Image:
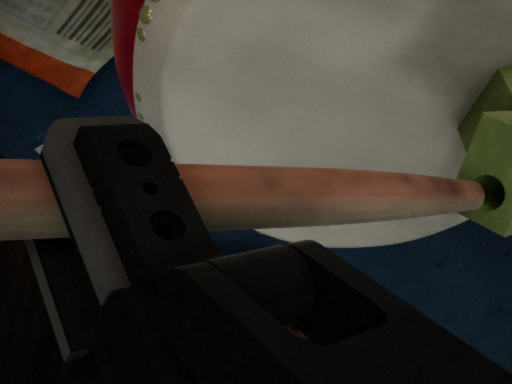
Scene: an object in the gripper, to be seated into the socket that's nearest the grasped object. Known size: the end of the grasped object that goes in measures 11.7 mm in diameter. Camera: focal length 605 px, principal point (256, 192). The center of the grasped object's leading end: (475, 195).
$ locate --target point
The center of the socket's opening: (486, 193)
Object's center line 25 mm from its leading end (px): (424, 195)
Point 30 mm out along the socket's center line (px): (444, 204)
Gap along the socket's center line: 8.8 mm
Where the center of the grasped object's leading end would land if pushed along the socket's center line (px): (486, 192)
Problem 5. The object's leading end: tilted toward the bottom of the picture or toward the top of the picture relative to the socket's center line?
Down
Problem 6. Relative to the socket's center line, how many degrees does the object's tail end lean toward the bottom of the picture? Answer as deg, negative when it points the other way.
-9
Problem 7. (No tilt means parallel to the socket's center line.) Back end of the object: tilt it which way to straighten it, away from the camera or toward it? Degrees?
Toward the camera, 9°
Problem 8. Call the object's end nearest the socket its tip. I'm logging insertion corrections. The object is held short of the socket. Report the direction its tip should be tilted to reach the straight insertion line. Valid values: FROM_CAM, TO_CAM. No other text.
FROM_CAM
